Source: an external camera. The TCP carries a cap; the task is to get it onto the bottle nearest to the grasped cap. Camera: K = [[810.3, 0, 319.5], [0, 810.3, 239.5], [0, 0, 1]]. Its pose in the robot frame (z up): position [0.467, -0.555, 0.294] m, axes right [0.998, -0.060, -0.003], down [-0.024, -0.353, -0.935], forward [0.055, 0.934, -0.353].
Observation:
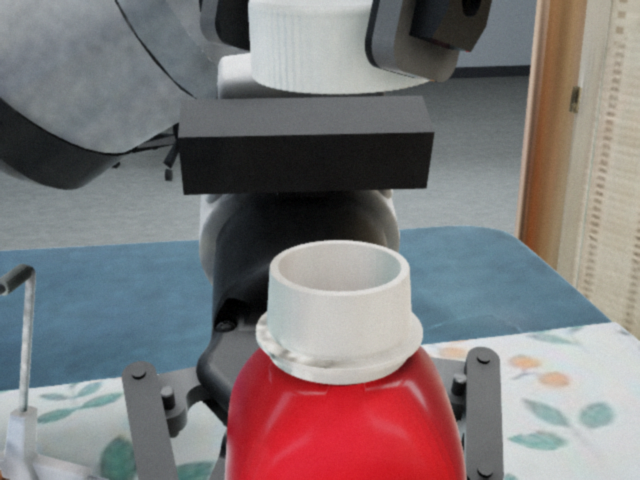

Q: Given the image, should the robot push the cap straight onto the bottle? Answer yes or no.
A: No. Tilt the cap's top 3° to the far side, pivoting on its leading end. Then push it straight on.
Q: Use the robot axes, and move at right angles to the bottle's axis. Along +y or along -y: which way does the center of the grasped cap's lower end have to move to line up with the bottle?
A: -y
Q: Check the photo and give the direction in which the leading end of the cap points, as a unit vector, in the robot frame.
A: [0.03, 0.05, -1.00]
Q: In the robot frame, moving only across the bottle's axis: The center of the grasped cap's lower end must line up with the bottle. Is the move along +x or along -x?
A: -x
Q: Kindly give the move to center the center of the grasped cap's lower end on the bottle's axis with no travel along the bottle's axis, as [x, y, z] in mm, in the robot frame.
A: [-1.1, -1.3, 0.0]
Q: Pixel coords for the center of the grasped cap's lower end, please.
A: (345, 72)
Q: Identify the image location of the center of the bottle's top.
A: (339, 264)
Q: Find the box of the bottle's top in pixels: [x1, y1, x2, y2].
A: [269, 240, 410, 293]
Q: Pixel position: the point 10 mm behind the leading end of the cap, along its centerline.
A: (344, 25)
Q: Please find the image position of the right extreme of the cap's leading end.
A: (439, 70)
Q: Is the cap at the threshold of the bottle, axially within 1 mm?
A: No
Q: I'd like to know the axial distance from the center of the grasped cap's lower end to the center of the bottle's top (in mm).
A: 45
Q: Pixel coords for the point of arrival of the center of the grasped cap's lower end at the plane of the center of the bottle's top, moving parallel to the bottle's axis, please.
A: (343, 262)
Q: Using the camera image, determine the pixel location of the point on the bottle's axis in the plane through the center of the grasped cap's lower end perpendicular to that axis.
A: (340, 73)
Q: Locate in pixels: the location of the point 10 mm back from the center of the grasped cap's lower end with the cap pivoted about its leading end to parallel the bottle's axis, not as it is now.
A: (345, 25)
